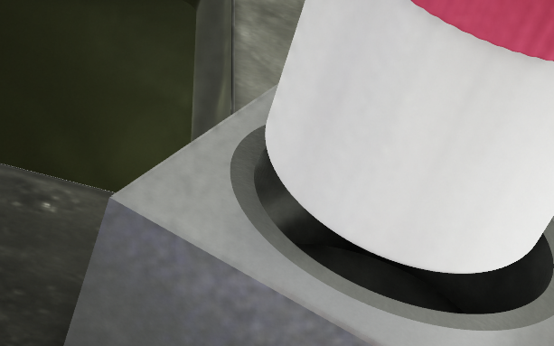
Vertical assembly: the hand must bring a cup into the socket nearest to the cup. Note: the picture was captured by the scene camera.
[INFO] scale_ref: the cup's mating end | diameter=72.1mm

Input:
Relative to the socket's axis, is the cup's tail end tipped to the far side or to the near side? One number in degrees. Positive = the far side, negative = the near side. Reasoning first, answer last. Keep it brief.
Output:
Bottom at (403, 175)
30 mm back along its center line: (451, 73)
If it were straight, that would be at (447, 65)
The difference has a component of 5.2 px to the near side
At about 1.86 px/mm, that's 5.2 / 1.86 = 2.8 mm
Its tail end leans asin(2.8 / 30) = 5° that way, so its bottom points to the far side
So: -5
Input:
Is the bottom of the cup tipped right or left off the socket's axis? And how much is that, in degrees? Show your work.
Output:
Bottom at (403, 175)
30 mm back along its center line: (451, 73)
If it were straight, that would be at (447, 65)
The difference has a component of 5.9 px right
At about 4.51 px/mm, that's 5.9 / 4.51 = 1.3 mm
Its tail end leans asin(1.3 / 30) = 2° that way, so its bottom points left
So: 2 deg left
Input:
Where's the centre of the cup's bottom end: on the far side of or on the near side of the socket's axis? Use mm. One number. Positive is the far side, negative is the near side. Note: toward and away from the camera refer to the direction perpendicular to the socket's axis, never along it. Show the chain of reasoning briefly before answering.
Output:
Bottom at (403, 175), socket at (404, 215)
Gap along the axis ≈ 6.8 mm
Pushed straight in, it lands at (393, 200)
Its miss has a component of 10.0 px to the far side
Scale that way ≈ 2.08 px/mm
Offset = 10.0 / 2.08 = 4.8 mm
So: 4.8
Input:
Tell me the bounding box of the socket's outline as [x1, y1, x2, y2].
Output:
[254, 128, 553, 314]
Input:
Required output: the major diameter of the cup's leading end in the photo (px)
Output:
295
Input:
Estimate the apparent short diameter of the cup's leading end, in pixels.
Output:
161
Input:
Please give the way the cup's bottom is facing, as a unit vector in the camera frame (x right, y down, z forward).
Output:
[-0.31, 0.76, 0.57]
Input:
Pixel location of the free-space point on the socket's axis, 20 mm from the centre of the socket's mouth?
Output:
(434, 143)
